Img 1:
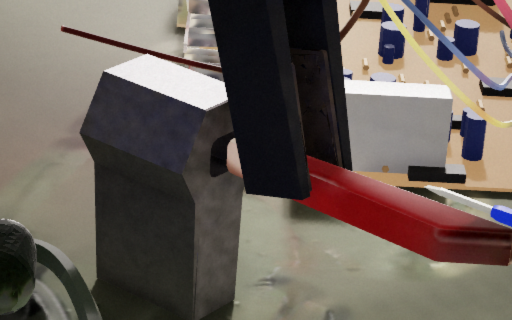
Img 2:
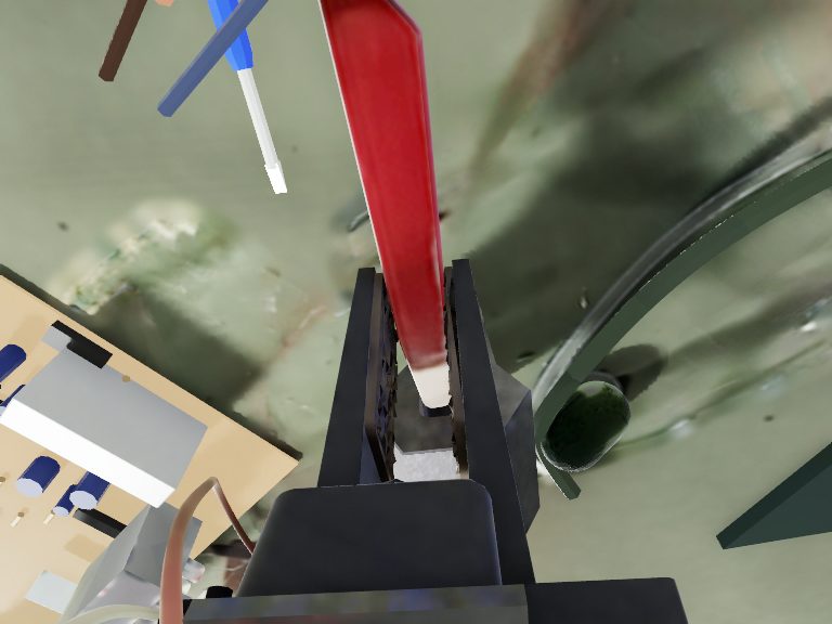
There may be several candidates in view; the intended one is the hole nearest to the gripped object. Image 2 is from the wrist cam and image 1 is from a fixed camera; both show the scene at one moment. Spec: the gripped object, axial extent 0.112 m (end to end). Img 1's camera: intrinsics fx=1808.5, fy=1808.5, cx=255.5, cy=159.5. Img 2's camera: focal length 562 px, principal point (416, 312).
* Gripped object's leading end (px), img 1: (231, 152)
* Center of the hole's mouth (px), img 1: (224, 154)
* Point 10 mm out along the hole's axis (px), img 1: (246, 162)
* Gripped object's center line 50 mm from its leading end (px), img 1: (347, 195)
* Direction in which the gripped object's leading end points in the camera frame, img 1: [-0.79, -0.30, 0.54]
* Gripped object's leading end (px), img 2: (438, 396)
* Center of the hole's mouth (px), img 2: (446, 398)
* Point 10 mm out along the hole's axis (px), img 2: (442, 369)
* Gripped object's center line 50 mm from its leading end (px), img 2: (407, 232)
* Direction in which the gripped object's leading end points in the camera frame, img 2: [0.17, 0.85, 0.50]
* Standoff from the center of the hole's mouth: 1.4 mm
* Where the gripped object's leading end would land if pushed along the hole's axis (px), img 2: (439, 400)
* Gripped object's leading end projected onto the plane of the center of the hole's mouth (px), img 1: (228, 150)
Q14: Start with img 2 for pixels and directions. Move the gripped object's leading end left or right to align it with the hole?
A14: Right
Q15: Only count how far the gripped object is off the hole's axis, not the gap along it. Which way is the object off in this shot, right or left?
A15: It's off to the left.
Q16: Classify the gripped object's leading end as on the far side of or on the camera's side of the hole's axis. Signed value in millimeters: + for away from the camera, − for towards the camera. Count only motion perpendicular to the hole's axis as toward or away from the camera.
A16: -0.3
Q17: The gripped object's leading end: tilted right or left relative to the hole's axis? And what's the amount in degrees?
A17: Right, 0.4°
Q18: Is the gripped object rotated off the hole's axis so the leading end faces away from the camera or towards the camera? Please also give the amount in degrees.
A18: Away, 0.7°
